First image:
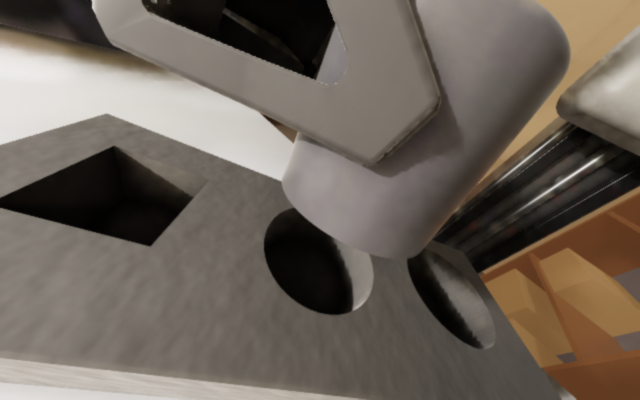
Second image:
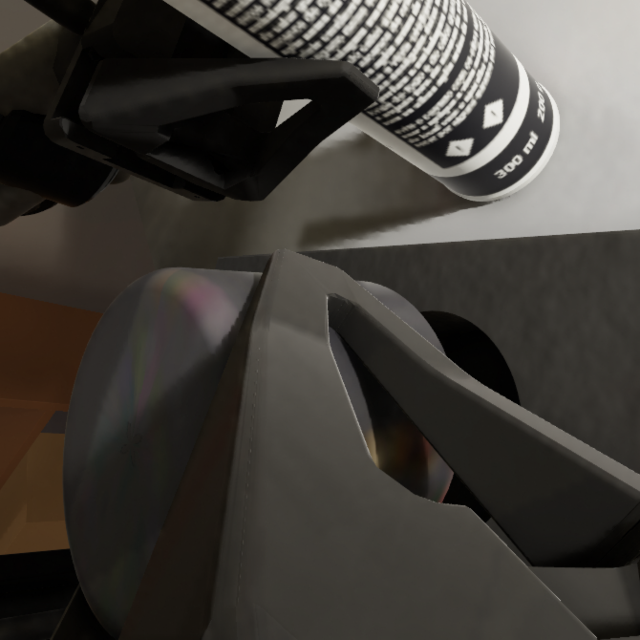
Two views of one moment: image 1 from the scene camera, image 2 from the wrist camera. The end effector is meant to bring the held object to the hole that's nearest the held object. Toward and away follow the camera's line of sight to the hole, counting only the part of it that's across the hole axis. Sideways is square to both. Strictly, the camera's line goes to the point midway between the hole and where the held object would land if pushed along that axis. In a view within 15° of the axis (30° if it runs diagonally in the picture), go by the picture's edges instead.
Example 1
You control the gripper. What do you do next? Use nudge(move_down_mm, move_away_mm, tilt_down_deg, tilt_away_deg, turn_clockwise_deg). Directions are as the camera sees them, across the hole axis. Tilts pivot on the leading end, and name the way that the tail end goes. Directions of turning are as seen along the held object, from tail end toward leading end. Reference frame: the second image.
nudge(0.6, 2.9, -11, 2, 0)
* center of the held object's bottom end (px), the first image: (352, 201)
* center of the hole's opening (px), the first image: (323, 249)
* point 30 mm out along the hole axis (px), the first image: (357, 206)
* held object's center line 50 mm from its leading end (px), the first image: (440, 42)
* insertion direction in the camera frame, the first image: [-0.42, 0.70, 0.57]
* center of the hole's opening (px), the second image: (424, 416)
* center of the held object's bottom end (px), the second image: (352, 404)
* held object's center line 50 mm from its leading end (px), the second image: (134, 443)
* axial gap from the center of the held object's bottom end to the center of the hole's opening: 32 mm
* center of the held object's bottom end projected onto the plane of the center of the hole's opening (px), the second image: (433, 414)
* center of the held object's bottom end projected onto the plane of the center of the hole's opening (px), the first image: (317, 249)
